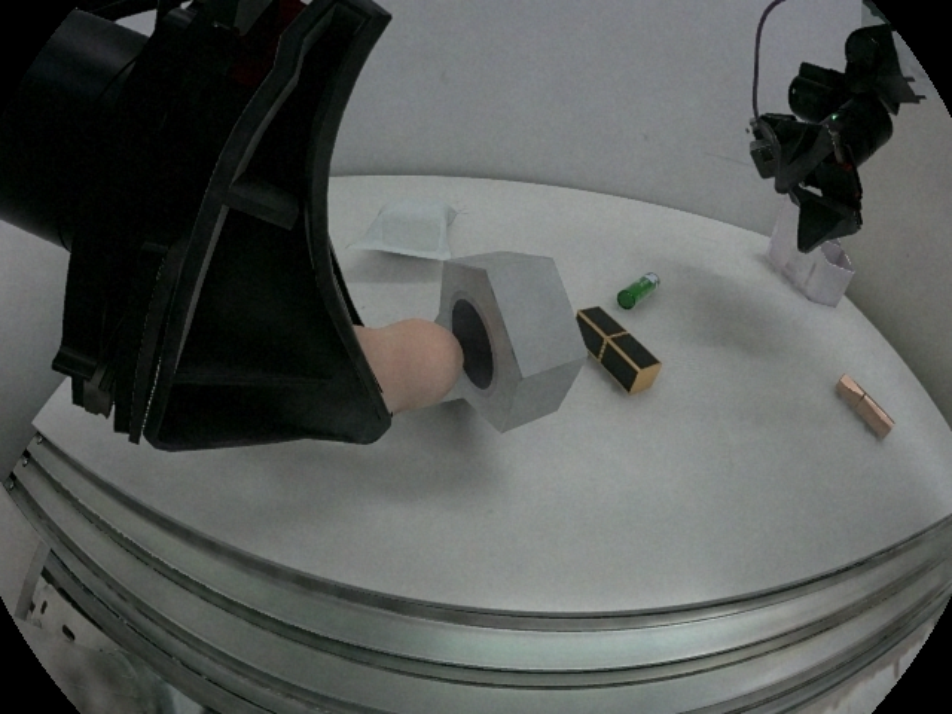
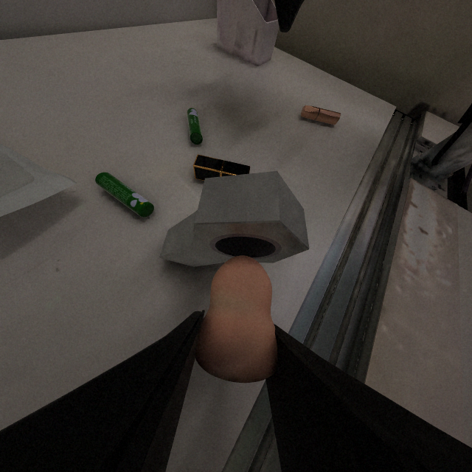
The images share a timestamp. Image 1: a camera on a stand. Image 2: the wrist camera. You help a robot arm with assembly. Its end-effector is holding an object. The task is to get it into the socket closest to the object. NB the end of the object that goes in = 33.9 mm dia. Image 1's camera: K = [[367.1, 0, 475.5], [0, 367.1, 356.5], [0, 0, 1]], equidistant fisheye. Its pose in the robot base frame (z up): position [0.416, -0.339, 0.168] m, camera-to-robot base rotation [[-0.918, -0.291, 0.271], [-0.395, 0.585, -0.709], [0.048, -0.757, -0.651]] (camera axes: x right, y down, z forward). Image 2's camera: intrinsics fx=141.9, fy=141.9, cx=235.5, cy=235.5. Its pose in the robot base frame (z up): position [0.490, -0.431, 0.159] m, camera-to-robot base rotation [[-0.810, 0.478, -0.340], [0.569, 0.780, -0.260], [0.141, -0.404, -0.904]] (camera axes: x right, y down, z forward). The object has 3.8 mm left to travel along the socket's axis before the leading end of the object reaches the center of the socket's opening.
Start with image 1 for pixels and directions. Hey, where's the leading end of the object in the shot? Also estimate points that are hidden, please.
(461, 350)
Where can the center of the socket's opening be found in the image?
(470, 344)
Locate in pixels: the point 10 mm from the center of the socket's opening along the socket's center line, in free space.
(447, 351)
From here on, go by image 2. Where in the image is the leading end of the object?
(243, 255)
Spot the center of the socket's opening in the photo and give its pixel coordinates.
(244, 249)
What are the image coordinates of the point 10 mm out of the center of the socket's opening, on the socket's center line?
(243, 264)
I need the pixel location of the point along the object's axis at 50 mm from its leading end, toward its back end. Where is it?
(236, 356)
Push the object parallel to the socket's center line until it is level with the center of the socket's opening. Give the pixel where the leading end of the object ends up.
(244, 250)
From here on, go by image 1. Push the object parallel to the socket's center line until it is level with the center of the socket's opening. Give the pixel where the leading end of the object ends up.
(470, 348)
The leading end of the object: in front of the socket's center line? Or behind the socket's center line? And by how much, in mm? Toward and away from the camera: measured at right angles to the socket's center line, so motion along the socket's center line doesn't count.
behind, 1.4 mm
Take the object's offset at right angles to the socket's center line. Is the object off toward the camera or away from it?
away
